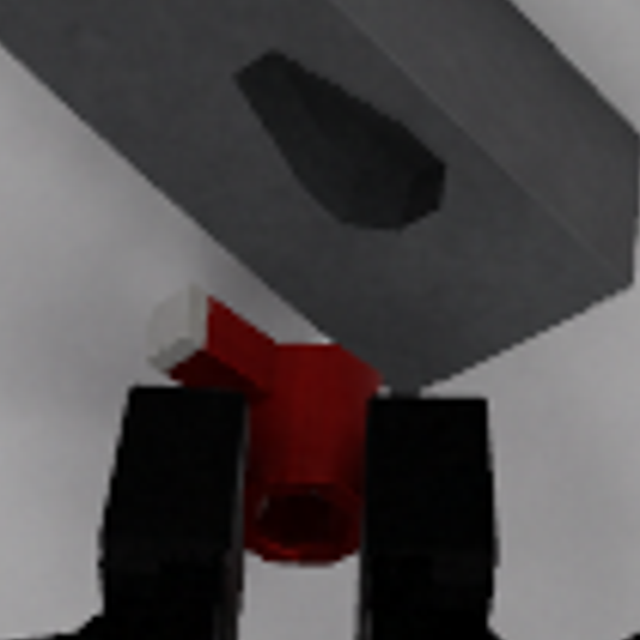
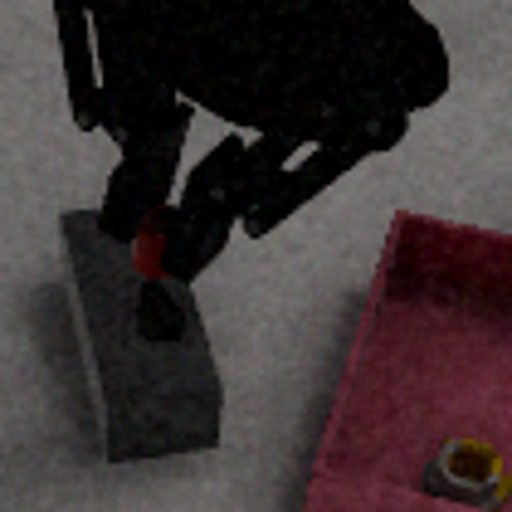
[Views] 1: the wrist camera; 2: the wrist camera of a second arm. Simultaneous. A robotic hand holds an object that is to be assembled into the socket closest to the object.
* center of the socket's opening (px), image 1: (337, 143)
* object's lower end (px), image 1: (267, 360)
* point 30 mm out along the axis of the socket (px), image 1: (258, 374)
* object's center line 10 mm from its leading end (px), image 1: (259, 453)
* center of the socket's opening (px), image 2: (157, 310)
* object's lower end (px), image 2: (151, 245)
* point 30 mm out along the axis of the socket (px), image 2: (160, 225)
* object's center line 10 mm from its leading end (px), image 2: (158, 218)
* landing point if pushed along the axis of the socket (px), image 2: (149, 317)
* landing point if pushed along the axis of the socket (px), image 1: (332, 168)

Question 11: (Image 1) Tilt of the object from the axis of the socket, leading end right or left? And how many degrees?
left, 10°

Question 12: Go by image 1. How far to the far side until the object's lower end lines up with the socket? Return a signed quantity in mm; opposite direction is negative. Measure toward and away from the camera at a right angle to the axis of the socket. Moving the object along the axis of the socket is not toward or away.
-3.3

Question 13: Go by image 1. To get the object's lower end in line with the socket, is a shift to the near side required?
yes

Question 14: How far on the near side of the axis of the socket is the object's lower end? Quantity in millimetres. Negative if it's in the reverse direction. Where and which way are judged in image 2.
2.5

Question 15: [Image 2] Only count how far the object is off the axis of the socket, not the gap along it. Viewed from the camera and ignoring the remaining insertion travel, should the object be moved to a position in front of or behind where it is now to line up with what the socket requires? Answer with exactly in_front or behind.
behind
